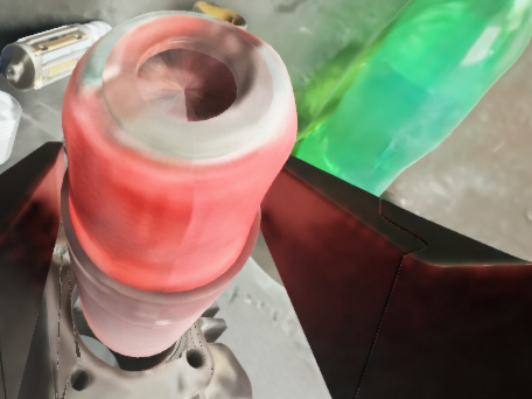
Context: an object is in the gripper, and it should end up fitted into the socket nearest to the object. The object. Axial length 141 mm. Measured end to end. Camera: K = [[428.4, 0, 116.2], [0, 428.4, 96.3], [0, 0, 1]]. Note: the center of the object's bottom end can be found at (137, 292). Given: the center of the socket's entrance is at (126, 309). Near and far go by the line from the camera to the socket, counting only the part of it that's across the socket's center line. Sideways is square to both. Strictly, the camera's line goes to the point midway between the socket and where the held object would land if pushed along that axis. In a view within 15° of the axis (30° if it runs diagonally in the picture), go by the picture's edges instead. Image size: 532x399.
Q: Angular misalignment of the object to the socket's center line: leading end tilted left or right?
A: Right

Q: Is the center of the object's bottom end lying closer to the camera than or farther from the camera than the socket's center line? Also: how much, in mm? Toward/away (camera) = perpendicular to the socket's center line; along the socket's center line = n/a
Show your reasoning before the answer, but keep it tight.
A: Leading end at (137, 292), socket at (126, 309)
Gap along the axis ≈ 13.8 mm
Pushed straight in, it lands at (126, 309)
Its miss has a component of 0.1 px closer to the camera
Scale that way ≈ 2.04 px/mm
Offset = 0.1 / 2.04 = 0.0 mm
=> 0.0 mm

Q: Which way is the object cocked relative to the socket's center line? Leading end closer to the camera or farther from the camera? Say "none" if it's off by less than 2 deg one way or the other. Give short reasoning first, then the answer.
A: If it were straight, the object would be seen about 38° from end-on
It's seen about 13° from end-on
Its upper end leans 38 - 13 = 25° closer to the camera, so its leading end points farther from the camera
=> Farther
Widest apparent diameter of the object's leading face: 121 px
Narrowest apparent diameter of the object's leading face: 111 px
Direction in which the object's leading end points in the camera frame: [-0.02, 0.60, 0.80]
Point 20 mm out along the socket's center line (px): (142, 283)
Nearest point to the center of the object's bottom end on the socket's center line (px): (137, 292)
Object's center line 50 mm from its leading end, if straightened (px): (185, 214)
